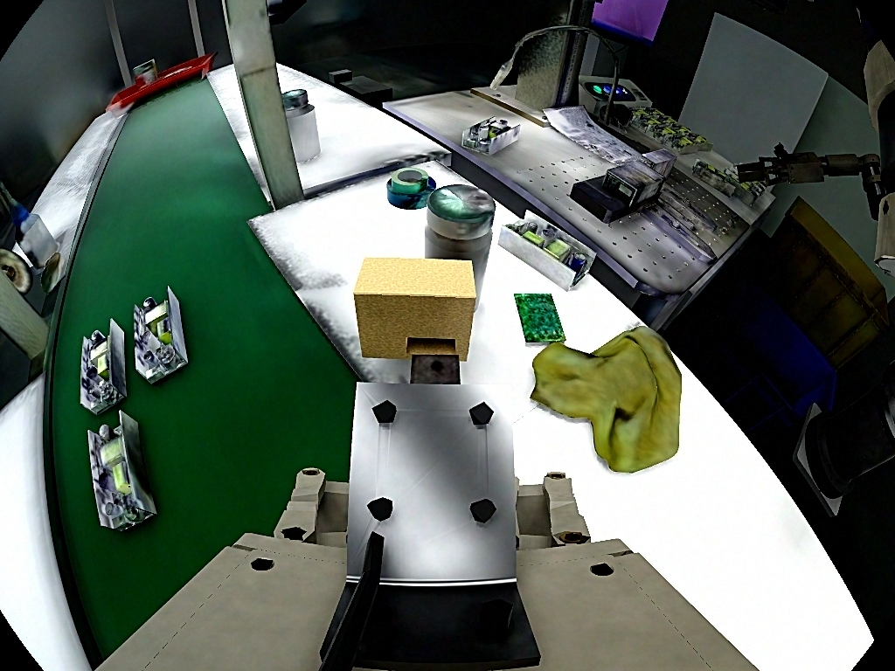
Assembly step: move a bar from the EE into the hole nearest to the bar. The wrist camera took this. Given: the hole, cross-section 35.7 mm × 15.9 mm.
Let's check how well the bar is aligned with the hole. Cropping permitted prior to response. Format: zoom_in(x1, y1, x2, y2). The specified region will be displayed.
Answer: zoom_in(390, 300, 510, 420)
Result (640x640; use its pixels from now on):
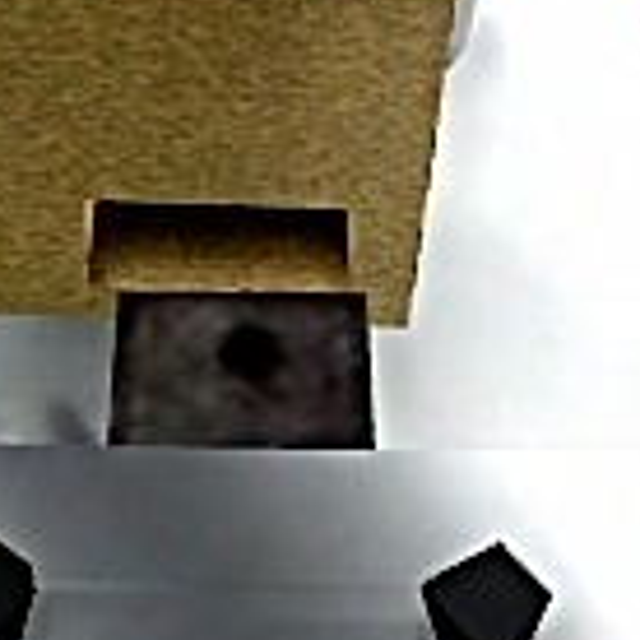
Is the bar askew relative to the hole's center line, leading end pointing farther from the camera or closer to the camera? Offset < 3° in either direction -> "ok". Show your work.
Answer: If it were straight, the bar would be seen about 47° from end-on
It's seen about 47° from end-on
Its back end leans 47 - 47 = 0°
Final answer: ok
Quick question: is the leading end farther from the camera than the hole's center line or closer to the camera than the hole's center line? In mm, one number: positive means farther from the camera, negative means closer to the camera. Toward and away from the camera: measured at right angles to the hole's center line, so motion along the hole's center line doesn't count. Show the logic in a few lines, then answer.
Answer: Leading end at x=242, y=320, hole at x=220, y=248
Gap along the axis ≈ 20.7 mm
Pushed straight in, it lands at x=244, y=203
Its miss has a component of 44.8 px closer to the camera
Scale that way ≈ 5.43 px/mm
Offset = 44.8 / 5.43 = 8.3 mm
Final answer: -8.3
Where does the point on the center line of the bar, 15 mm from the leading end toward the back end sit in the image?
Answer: x=241, y=414
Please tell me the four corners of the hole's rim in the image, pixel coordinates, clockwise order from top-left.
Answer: x=85, y=200, x=359, y=209, x=349, y=293, x=87, y=284
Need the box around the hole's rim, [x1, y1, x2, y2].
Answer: [85, 200, 359, 293]
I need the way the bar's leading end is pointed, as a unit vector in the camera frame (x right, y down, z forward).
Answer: [-0.02, -0.68, 0.73]
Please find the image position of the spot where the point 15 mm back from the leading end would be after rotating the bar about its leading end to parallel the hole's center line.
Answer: x=241, y=414
